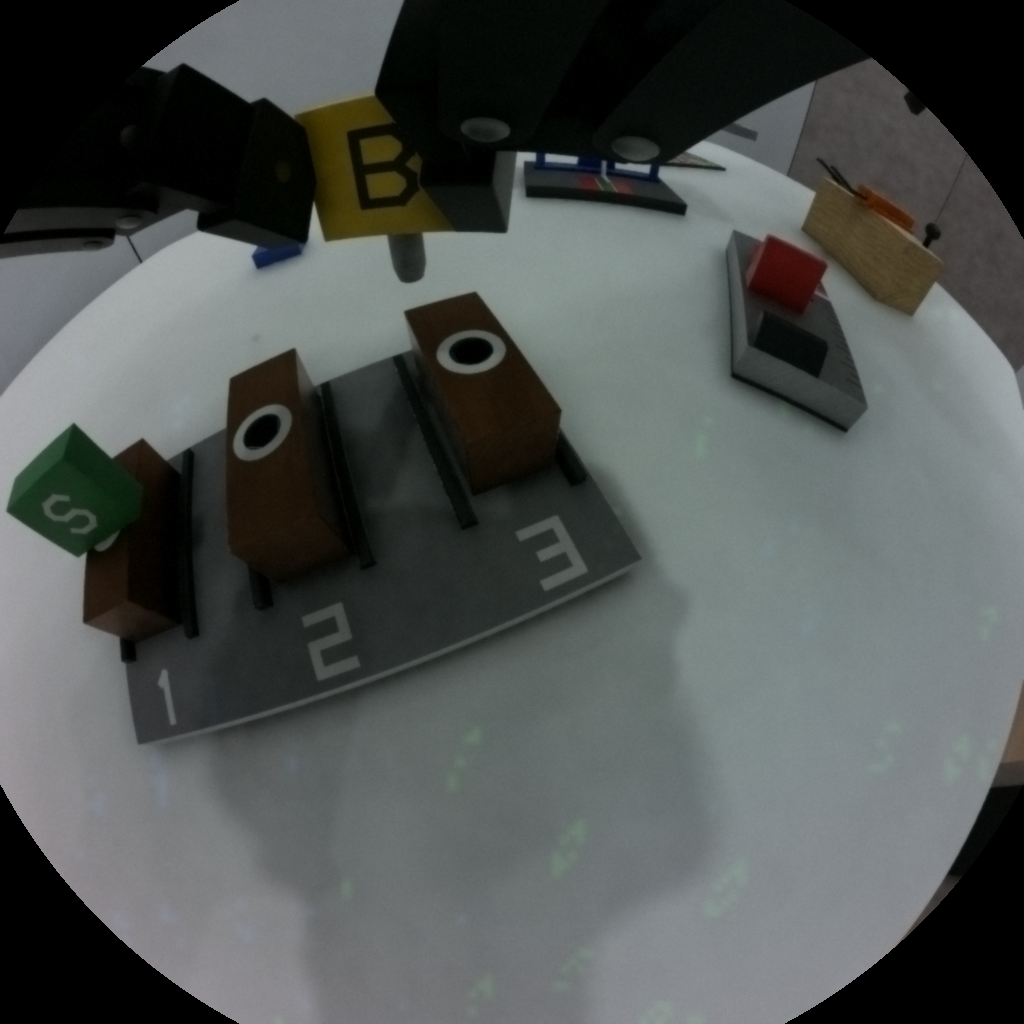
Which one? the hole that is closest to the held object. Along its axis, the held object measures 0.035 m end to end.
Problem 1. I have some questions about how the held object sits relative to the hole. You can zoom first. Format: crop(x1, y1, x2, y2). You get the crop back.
crop(270, 90, 630, 450)
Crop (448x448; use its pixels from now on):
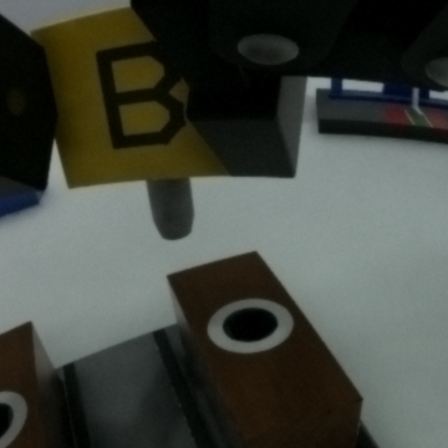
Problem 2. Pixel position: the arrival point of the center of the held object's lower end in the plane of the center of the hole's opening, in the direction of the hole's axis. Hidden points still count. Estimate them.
[192, 317]
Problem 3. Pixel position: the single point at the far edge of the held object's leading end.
[176, 226]
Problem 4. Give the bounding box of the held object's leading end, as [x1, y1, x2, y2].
[159, 226, 194, 242]
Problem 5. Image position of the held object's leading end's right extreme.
[194, 231]
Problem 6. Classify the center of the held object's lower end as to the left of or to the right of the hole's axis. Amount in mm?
left, 9 mm
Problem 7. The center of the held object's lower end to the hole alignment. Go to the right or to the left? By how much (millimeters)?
right, 9 mm
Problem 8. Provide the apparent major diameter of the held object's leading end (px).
36 px
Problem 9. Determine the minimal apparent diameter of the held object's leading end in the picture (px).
15 px
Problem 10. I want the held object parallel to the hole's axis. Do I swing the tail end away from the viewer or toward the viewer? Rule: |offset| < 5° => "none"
none
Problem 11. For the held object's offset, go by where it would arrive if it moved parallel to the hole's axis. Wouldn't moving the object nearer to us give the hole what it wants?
Yes
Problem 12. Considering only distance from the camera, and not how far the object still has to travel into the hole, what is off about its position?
It is too far from the camera
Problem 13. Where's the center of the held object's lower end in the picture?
[176, 234]
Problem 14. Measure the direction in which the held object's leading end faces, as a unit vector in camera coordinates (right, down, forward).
[-0.01, 0.47, 0.88]
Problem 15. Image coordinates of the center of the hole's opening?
[250, 324]
